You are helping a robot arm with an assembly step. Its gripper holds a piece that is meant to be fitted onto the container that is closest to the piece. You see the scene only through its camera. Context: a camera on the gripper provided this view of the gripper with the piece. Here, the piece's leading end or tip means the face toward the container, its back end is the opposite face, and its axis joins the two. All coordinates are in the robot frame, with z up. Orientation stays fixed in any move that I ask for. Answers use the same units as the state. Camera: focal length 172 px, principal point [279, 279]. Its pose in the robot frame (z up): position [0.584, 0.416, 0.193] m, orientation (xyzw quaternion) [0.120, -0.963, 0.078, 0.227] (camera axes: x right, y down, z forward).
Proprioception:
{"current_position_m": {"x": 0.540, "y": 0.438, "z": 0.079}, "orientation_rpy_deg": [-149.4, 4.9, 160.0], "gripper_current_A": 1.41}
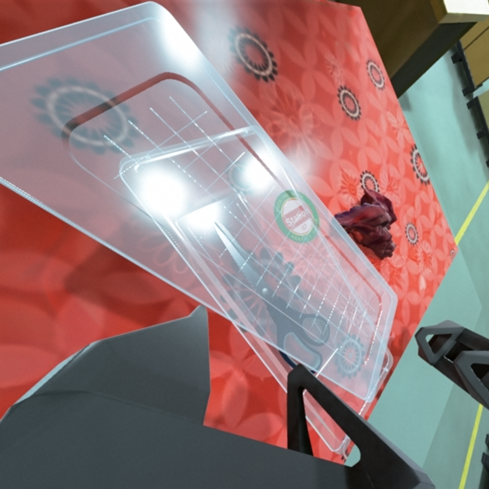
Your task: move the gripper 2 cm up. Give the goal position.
{"x": 0.540, "y": 0.438, "z": 0.099}
